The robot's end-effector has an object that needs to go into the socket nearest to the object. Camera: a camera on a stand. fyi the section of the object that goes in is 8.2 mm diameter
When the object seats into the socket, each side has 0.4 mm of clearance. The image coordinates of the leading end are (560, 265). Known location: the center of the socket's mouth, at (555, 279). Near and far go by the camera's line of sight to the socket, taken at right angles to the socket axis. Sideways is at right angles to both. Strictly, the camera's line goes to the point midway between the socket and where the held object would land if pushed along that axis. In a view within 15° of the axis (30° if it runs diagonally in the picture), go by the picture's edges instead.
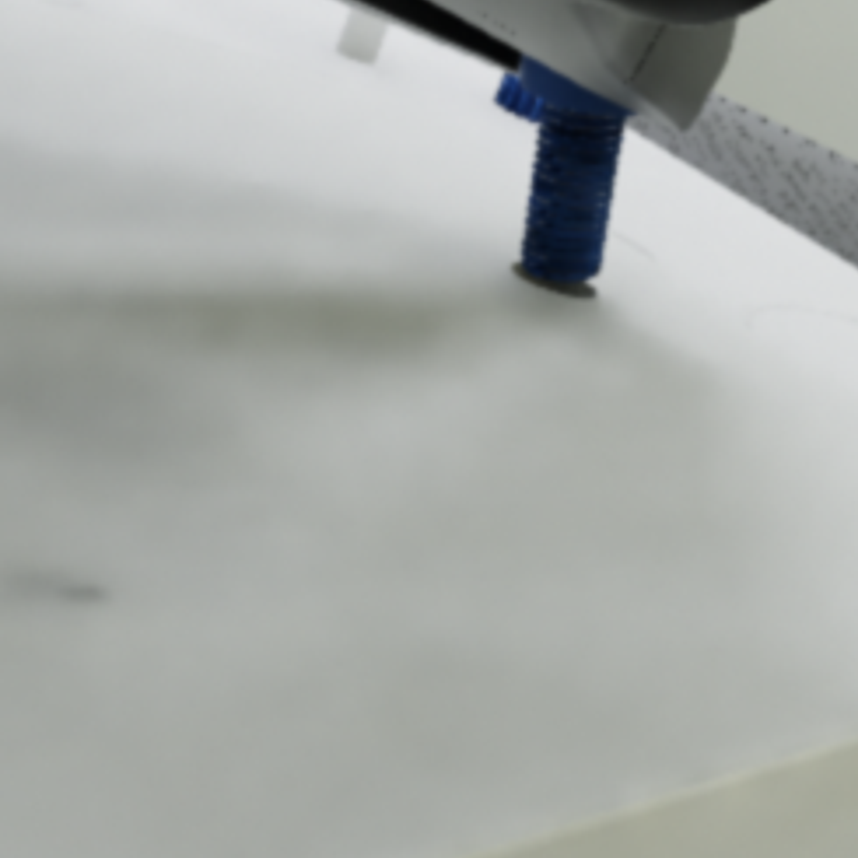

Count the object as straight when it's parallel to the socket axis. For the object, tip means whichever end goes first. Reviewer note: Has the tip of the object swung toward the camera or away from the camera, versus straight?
The tip has swung 11.6° away from the camera.
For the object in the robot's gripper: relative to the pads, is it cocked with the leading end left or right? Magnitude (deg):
left, 2.0 degrees
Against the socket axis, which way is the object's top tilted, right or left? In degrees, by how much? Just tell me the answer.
left, 10.6 degrees
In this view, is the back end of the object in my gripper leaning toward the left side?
Yes
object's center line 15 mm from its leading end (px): (580, 138)
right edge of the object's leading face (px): (601, 272)
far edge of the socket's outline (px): (559, 269)
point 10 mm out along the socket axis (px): (588, 196)
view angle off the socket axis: 74.3 degrees
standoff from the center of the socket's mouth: 1.7 mm
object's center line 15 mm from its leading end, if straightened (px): (610, 139)
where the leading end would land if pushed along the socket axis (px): (555, 279)
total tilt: 15.7 degrees
